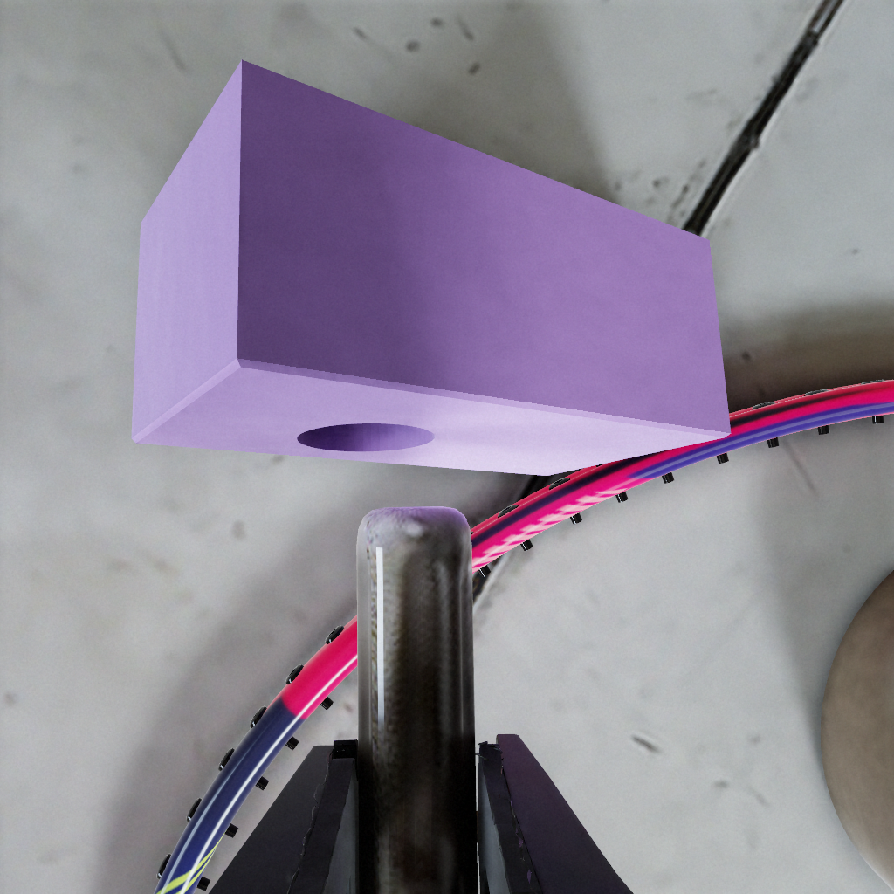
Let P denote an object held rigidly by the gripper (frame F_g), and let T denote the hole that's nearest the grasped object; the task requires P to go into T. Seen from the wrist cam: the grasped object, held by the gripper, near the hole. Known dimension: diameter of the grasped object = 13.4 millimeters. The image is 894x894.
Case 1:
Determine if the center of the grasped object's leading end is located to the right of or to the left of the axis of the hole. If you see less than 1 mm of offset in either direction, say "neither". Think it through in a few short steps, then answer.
Leading end at (413, 507), hole at (366, 438)
Gap along the axis ≈ 9.3 mm
Pushed straight in, it lands at (411, 429)
Its miss has a component of 45.1 px right
Scale that way ≈ 8.21 px/mm
Offset = 45.1 / 8.21 = 5.5 mm
=> right

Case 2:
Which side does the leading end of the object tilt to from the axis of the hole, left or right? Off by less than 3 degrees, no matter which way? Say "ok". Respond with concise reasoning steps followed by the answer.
Leading end at (413, 507)
30 mm back along its center line: (417, 770)
If it were straight, that would be at (421, 780)
The difference has a component of 3.4 px left
At about 8.95 px/mm, that's 3.4 / 8.95 = 0.4 mm
Its rear end leans asin(0.4 / 30) = 1° that way, so its leading end points right
=> ok

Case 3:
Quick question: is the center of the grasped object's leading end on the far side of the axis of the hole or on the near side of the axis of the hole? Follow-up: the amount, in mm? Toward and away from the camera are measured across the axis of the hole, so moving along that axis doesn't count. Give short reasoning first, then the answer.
Leading end at (413, 507), hole at (366, 438)
Gap along the axis ≈ 9.3 mm
Pushed straight in, it lands at (411, 429)
Its miss has a component of 8.1 px to the near side
Scale that way ≈ 1.72 px/mm
Offset = 8.1 / 1.72 = 4.7 mm
=> 4.7 mm to the near side

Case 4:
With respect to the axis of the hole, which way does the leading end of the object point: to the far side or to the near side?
near side

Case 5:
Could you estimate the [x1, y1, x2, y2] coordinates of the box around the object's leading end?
[361, 506, 465, 508]

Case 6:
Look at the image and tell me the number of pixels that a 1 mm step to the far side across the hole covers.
1.7

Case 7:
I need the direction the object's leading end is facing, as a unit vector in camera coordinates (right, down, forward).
[-0.02, -1.00, 0.07]

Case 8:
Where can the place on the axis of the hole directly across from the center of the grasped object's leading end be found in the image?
(368, 512)
